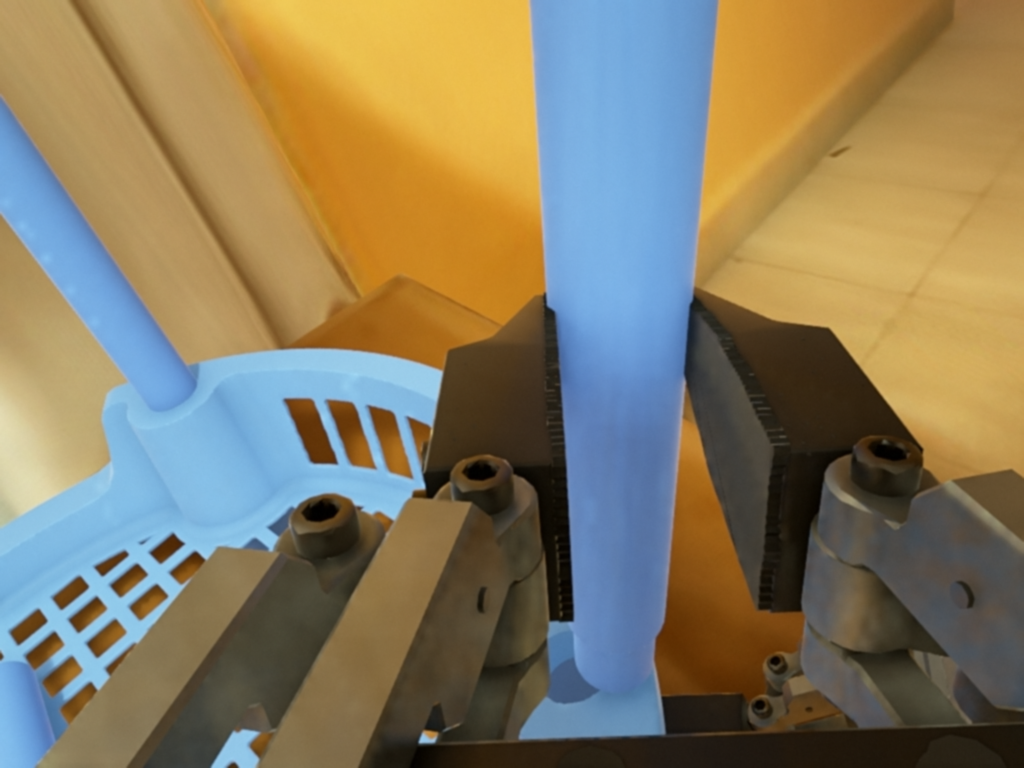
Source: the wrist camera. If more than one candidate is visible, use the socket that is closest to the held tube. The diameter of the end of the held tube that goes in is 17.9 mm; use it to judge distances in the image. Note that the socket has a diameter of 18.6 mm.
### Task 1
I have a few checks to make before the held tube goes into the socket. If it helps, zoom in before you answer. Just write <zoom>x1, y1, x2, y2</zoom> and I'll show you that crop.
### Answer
<zoom>470, 480, 750, 760</zoom>
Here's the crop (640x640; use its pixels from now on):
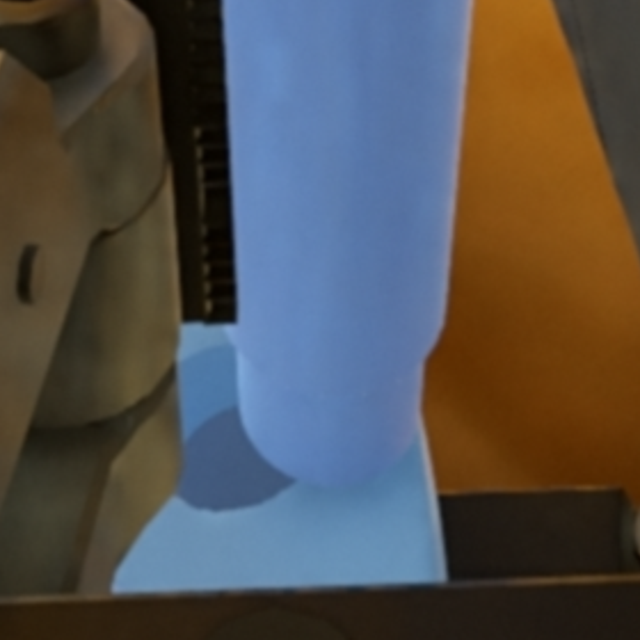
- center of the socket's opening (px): (230, 424)
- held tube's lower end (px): (329, 406)
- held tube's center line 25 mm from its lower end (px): (330, 264)
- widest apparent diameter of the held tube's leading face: 181 px
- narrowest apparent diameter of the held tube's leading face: 162 px
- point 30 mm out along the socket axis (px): (160, 258)
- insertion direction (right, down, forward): [0.26, 0.73, 0.63]
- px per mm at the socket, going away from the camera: 8.7
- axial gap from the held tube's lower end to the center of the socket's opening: 2.9 mm
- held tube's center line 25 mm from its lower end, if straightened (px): (279, 265)
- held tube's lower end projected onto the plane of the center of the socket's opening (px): (334, 421)

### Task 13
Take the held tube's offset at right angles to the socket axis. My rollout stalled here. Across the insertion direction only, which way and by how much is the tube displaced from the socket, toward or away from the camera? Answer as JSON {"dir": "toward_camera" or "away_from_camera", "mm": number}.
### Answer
{"dir": "toward_camera", "mm": 4.1}

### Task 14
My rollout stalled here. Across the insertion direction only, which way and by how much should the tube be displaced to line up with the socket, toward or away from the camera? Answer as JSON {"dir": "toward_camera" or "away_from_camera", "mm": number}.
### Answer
{"dir": "away_from_camera", "mm": 4.1}

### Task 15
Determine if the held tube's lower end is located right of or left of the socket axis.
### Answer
right

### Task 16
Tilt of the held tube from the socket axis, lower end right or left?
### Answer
left

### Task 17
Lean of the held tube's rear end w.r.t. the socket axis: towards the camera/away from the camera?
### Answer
towards

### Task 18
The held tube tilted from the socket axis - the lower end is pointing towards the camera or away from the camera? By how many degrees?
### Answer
4° away
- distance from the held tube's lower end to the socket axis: 10.9 mm
